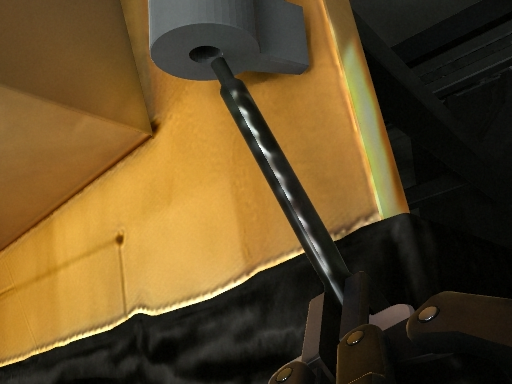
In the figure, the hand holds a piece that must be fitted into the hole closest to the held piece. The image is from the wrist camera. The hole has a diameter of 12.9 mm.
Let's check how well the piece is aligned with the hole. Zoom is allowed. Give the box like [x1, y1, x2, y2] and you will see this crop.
[150, 40, 270, 160]
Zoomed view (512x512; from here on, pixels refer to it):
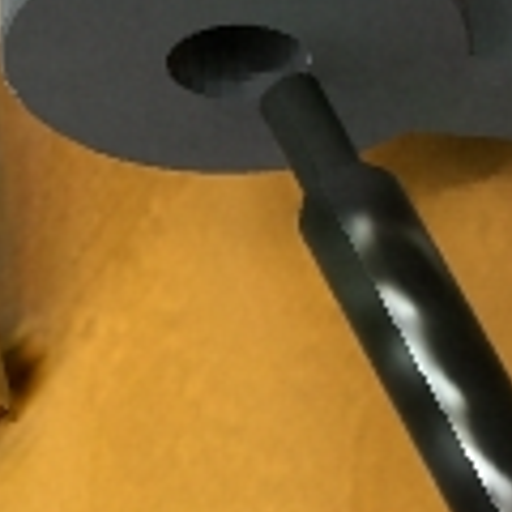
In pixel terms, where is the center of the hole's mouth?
[238, 63]
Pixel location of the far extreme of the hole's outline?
[241, 100]
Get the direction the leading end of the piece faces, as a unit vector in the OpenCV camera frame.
[-0.44, -0.83, 0.34]
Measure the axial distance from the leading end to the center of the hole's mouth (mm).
3.7
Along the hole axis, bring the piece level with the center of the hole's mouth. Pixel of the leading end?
[286, 60]
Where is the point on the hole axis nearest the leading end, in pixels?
[240, 100]
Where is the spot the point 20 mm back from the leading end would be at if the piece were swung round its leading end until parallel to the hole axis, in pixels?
[301, 300]
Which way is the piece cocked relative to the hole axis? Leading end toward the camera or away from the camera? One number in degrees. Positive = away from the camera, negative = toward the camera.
8
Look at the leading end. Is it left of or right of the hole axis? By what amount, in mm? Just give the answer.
4.4 mm right
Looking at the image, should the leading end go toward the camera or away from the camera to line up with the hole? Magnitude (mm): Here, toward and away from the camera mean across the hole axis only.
0.3 mm away
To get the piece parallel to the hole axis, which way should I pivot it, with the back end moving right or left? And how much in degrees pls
21° left
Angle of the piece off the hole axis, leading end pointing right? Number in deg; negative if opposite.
-21
